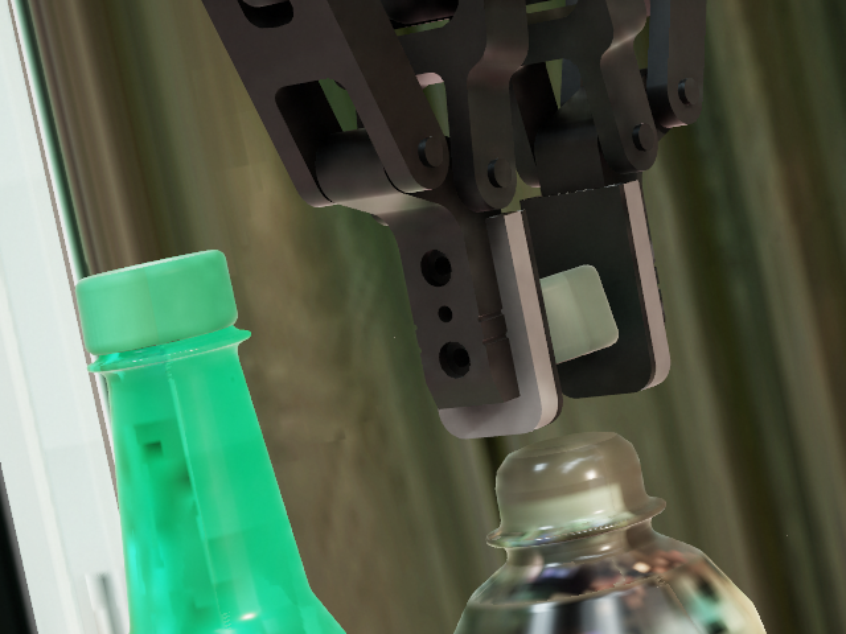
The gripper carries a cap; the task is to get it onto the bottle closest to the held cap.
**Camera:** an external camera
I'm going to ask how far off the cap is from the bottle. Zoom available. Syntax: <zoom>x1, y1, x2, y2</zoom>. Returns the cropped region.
<zoom>400, 240, 650, 490</zoom>
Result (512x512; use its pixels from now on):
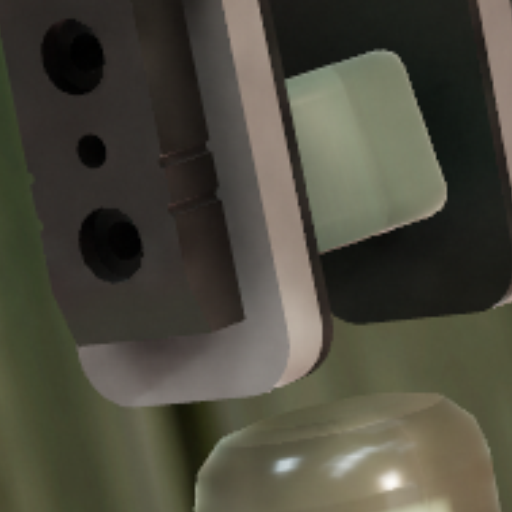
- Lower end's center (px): (291,264)
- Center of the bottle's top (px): (328,411)
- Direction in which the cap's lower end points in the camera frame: [0.33, 0.94, -0.02]
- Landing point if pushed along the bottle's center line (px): (321,407)
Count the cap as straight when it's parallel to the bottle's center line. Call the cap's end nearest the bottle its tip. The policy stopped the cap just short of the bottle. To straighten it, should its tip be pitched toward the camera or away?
Its tip should be pitched away from the camera.
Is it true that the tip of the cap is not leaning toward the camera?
No
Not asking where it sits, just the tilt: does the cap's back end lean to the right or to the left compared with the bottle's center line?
Left
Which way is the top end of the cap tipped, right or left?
It's tipped left.
